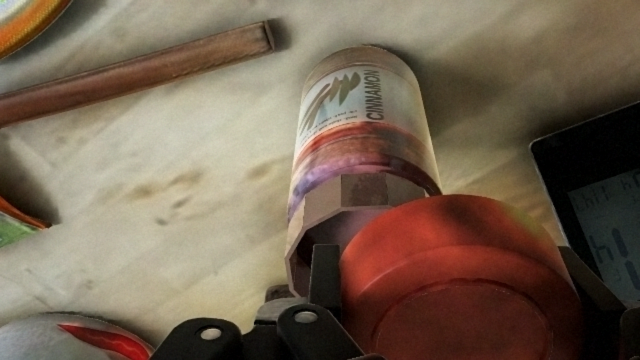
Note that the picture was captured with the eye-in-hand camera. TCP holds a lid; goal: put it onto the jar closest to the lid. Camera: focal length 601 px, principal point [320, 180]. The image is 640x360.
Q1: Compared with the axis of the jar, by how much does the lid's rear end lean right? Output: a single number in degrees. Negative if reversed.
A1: 1

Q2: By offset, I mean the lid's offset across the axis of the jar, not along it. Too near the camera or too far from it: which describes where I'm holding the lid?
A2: Too near the camera.

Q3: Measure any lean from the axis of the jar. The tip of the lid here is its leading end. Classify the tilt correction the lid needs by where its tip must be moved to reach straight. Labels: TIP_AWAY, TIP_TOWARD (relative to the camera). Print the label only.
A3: TIP_TOWARD

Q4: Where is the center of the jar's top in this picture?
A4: [368, 271]

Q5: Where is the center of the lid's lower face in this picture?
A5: [446, 288]

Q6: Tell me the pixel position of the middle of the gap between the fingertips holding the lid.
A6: [434, 270]

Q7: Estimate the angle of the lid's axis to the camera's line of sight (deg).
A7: 41°

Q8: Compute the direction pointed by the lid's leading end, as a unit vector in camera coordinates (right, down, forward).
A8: [0.03, -0.50, 0.86]

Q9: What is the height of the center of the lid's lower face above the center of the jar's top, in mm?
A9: 23 mm

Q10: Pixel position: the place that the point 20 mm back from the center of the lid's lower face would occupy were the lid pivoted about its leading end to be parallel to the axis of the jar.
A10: [458, 350]

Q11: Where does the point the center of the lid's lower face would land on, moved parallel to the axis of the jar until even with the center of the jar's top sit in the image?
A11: [435, 231]
